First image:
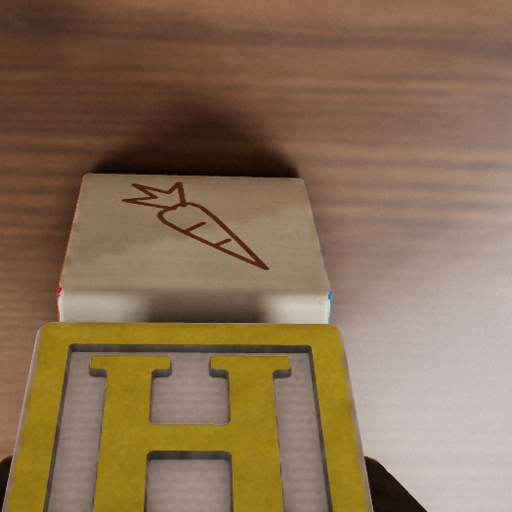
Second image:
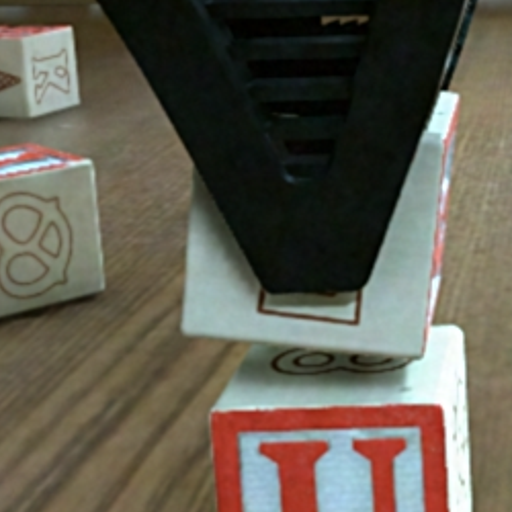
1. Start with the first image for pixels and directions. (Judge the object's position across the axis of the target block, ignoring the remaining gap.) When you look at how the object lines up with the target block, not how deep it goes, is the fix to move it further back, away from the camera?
Yes

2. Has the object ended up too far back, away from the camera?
No

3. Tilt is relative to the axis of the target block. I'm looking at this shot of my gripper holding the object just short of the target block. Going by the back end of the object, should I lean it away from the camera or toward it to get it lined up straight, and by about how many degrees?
Toward the camera, 9°
